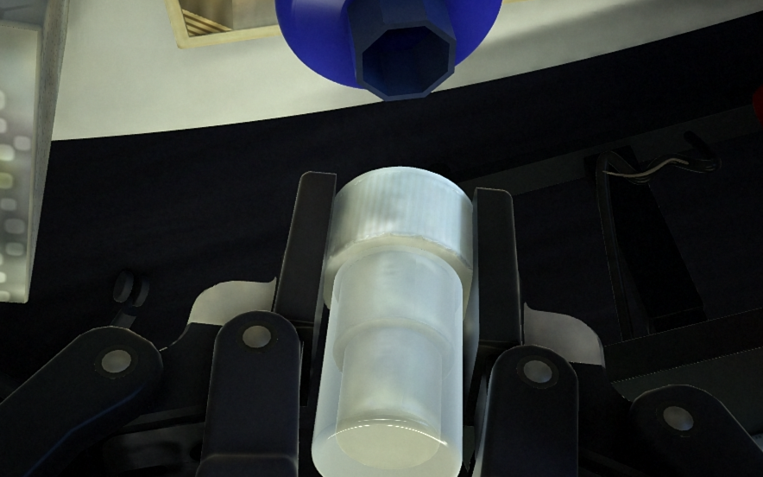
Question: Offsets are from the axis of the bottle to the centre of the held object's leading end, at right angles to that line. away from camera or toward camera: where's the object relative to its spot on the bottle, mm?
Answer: away from camera, 7.6 mm
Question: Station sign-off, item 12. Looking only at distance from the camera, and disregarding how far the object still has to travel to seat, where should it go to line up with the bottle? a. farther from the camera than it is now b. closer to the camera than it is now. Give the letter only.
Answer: b
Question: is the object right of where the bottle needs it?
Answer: no
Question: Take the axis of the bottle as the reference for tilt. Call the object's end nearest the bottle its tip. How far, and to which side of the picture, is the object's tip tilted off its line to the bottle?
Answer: 10° to the right
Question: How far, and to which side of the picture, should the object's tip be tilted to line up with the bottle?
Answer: 10° to the left
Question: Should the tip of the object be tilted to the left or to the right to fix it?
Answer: The tip should be tilted to the left.
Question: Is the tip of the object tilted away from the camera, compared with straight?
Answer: Yes
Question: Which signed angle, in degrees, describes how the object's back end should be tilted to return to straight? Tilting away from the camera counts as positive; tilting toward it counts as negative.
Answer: +11°
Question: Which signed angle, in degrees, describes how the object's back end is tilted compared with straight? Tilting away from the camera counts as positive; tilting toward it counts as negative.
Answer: -11°
